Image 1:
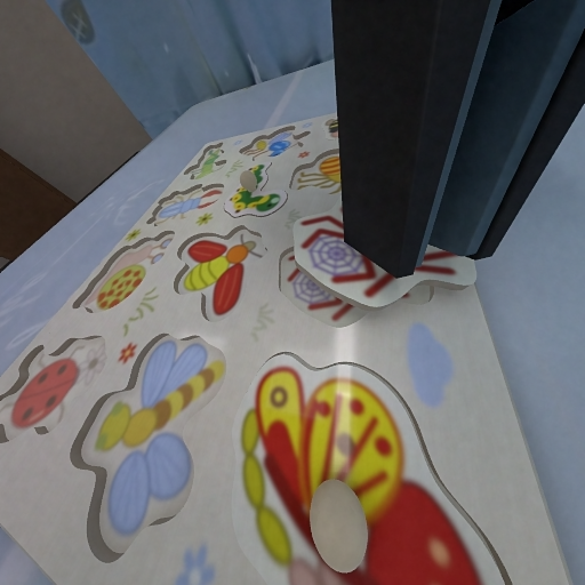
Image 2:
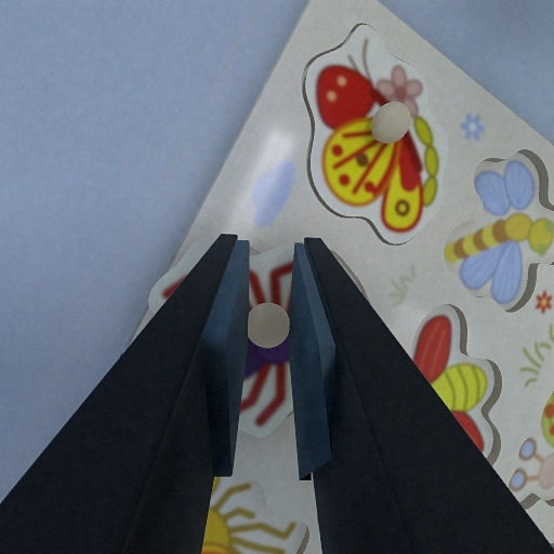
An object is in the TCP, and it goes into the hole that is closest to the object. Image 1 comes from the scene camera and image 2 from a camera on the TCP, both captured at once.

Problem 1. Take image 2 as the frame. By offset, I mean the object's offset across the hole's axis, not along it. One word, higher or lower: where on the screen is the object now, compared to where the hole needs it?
higher
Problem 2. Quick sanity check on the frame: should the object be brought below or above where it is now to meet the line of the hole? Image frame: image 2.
Below
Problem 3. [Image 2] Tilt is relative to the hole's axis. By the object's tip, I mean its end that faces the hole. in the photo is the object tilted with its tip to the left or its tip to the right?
right
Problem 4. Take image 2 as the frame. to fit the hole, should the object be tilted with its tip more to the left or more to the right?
left
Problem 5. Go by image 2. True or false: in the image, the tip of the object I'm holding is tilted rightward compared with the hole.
True
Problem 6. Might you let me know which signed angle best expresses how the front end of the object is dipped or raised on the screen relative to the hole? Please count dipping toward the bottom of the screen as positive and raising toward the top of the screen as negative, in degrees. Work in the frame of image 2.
+2°
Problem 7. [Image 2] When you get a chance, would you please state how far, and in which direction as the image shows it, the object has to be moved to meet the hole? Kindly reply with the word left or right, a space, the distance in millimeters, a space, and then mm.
right 9.9 mm
